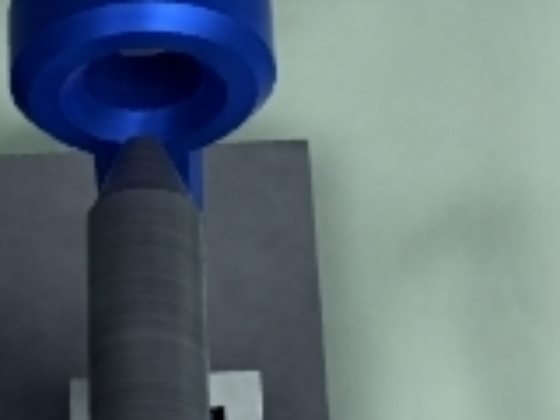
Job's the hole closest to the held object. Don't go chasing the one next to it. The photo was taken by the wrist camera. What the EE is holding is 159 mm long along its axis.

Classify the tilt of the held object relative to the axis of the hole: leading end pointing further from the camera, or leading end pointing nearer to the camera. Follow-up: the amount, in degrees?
Further, 2.6°
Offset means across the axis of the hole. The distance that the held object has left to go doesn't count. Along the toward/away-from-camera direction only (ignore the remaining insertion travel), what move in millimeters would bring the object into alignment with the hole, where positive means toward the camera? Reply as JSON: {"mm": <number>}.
{"mm": 3}
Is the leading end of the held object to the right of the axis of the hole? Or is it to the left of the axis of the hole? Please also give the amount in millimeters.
0 mm
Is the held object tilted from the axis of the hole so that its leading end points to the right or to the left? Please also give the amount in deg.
Right, 0.7°
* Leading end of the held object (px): (141, 144)
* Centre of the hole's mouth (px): (143, 98)
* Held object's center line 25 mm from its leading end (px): (147, 354)
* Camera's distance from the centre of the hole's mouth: 22.3 cm
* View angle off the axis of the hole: 57.1°
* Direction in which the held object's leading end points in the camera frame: [-0.02, -0.92, 0.40]
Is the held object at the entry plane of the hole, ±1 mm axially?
No
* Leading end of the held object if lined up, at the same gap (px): (144, 131)
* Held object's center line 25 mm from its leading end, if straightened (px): (150, 359)
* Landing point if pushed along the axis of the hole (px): (140, 111)
